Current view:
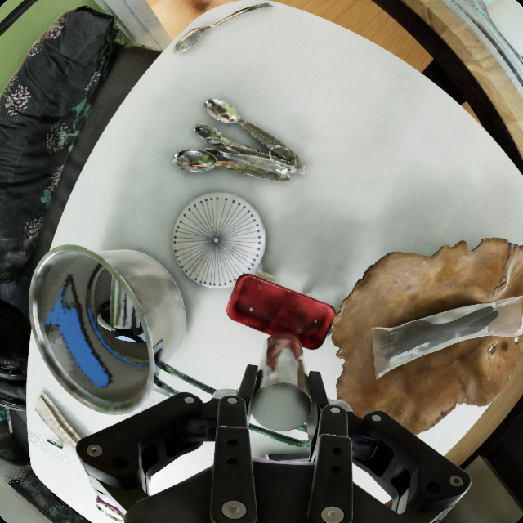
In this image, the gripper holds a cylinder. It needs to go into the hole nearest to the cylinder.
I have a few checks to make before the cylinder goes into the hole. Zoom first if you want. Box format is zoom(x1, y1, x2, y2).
zoom(180, 260, 400, 480)
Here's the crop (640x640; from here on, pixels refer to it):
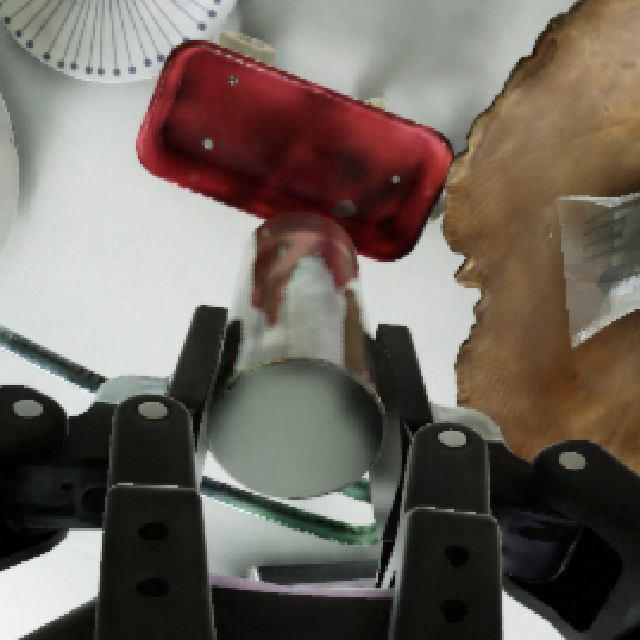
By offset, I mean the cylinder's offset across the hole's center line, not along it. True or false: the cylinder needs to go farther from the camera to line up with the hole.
False
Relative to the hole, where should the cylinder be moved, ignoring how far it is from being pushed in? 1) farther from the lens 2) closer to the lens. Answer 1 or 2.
2
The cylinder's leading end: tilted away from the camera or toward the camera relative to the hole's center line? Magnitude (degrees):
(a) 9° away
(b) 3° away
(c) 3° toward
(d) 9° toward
b
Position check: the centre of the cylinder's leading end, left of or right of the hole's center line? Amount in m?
right, 0.0020 m
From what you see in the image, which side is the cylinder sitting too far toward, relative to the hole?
The right
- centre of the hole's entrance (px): (295, 157)
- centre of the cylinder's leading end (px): (299, 265)
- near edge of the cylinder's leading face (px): (300, 210)
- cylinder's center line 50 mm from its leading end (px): (297, 353)
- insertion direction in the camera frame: [0.09, -0.09, 0.99]
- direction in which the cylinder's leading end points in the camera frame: [0.08, -0.04, 1.00]
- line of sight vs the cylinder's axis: 23°
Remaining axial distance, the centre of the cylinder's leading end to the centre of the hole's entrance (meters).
Can't tell exactly from this far: about 0.0220 to 0.0460 m. A closer look would help.
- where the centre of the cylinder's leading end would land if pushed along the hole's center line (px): (299, 215)
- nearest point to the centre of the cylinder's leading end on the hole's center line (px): (293, 197)
